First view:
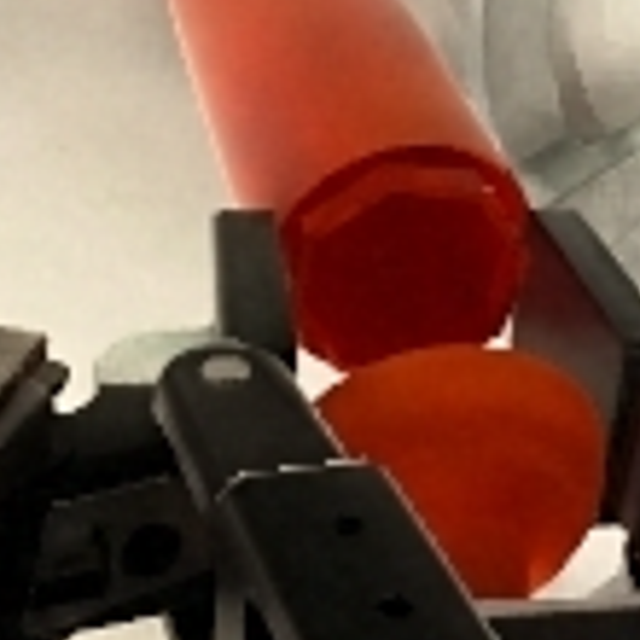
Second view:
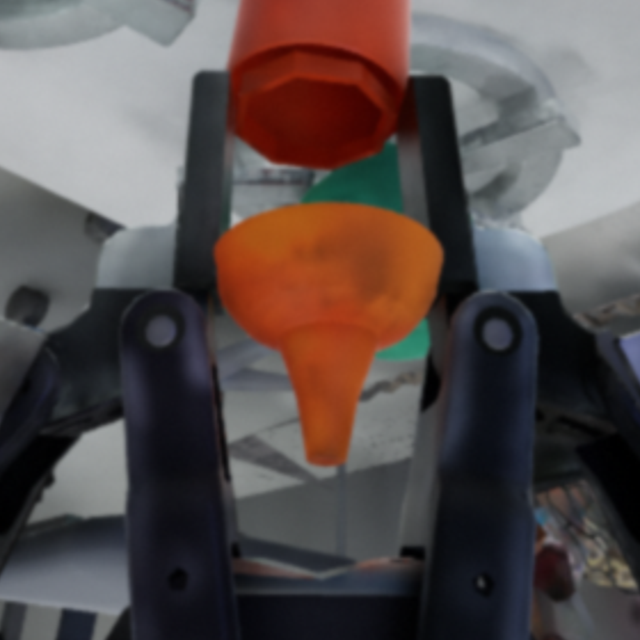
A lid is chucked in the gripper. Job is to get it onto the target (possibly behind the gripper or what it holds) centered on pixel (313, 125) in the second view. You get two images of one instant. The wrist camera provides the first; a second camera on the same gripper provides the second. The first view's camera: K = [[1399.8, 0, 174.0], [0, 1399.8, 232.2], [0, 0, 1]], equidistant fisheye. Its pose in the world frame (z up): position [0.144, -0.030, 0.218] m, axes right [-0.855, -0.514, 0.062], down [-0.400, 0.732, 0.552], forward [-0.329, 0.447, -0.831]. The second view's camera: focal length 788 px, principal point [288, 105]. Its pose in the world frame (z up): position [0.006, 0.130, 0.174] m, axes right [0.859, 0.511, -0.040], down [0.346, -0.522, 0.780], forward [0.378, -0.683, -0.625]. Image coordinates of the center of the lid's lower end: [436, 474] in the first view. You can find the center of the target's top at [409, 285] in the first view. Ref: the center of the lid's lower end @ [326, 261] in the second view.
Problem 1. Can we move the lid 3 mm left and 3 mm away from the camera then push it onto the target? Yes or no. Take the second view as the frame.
No. Tilt the lid's tail end 3° left, pivoting on its leading end. Then make that move, and slide it straight on.
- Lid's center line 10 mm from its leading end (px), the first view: [451, 544]
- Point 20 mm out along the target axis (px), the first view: [445, 395]
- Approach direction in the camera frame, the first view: [-0.06, -0.55, 0.83]
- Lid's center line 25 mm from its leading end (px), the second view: [335, 428]
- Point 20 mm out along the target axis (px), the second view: [311, 222]
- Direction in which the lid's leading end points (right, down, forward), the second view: [-0.01, -0.77, 0.63]
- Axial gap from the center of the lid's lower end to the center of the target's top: 29 mm
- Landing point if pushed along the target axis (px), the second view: [328, 114]
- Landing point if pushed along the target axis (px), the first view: [386, 308]
